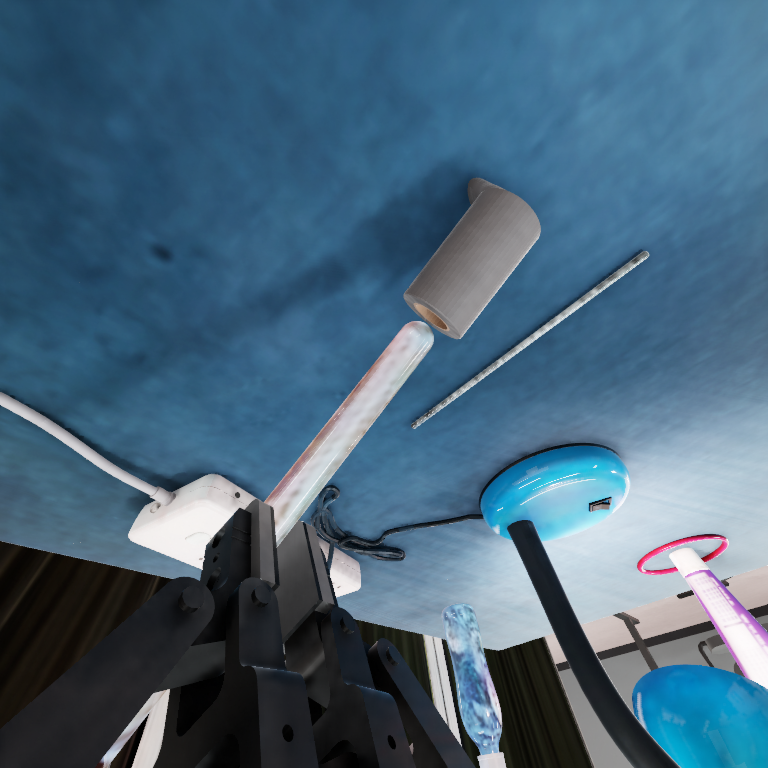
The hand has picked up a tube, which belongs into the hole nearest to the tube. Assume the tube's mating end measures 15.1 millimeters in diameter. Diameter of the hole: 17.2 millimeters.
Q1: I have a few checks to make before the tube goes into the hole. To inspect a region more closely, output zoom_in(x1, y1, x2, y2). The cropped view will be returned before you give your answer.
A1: zoom_in(330, 280, 510, 460)
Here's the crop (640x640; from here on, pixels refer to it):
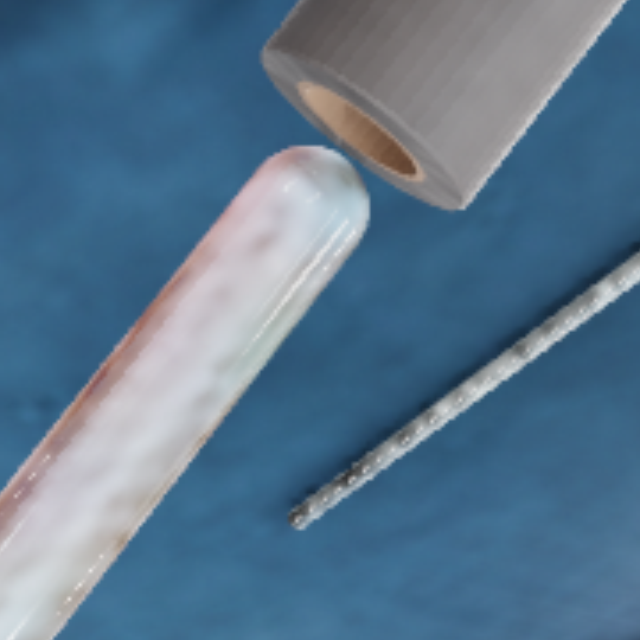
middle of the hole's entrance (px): (360, 132)
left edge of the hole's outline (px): (305, 90)
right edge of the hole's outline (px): (415, 175)
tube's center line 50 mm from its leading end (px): (89, 485)
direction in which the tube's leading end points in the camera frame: [0.61, -0.78, 0.12]
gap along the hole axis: 4.5 mm
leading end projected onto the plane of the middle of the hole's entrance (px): (366, 132)
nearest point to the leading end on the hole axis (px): (338, 161)
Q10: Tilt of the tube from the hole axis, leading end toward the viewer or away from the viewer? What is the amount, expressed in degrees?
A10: away, 8°
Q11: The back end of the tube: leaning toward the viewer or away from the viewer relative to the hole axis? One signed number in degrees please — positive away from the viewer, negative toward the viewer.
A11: -8
